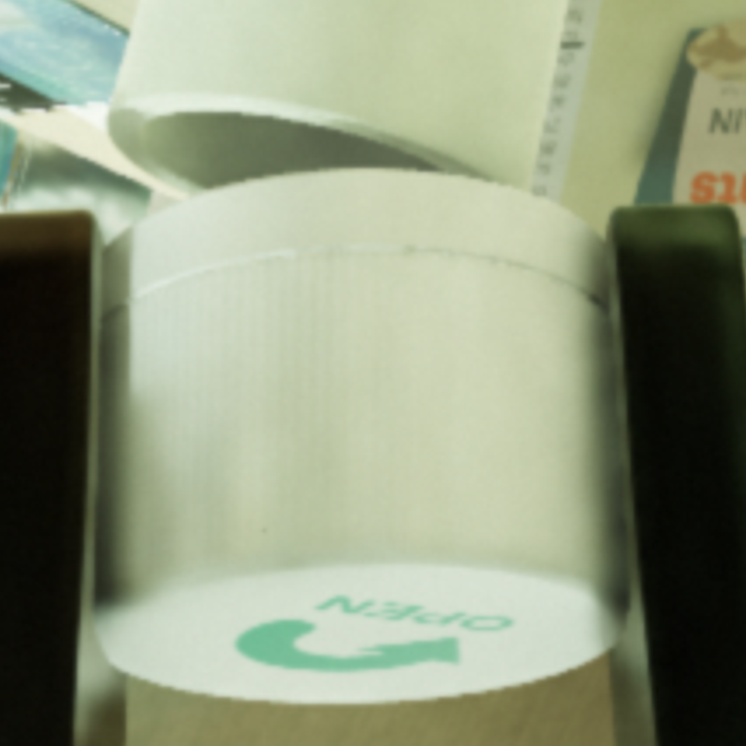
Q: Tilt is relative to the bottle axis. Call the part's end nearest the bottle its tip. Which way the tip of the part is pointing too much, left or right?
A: It points too much to the left.
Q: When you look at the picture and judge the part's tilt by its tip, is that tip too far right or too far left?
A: The tip is too far left.
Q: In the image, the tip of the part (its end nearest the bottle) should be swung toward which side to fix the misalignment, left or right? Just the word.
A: right
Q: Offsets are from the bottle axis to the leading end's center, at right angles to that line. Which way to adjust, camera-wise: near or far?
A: Near.
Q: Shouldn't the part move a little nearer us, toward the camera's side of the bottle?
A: Yes
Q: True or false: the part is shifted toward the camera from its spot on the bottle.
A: False
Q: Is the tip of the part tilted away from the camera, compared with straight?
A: Yes
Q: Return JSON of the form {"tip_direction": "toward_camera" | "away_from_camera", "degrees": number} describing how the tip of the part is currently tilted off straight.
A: {"tip_direction": "away_from_camera", "degrees": 10.8}
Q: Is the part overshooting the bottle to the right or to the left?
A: right
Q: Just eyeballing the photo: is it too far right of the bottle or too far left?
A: It's too far right.
